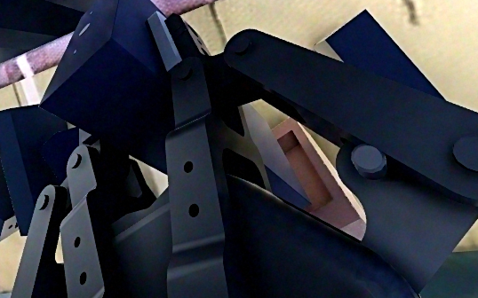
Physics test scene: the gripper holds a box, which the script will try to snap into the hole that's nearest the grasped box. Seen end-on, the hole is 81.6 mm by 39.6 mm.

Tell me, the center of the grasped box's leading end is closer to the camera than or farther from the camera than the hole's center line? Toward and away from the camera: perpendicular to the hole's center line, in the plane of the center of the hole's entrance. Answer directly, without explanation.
closer

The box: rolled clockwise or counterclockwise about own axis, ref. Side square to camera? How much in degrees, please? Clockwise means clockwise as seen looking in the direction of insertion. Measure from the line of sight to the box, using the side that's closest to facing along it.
24 degrees clockwise

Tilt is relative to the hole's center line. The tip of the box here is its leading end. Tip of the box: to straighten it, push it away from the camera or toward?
Toward

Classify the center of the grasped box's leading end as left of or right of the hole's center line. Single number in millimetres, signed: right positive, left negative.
-10

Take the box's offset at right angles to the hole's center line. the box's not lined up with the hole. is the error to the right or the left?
to the left
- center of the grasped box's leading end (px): (266,167)
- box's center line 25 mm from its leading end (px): (249,153)
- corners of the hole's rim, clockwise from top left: (258,152), (291,129), (333,199), (283,226)
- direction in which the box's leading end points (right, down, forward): [0.61, 0.55, 0.57]
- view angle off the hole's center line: 46 degrees
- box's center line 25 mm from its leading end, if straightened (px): (246,148)
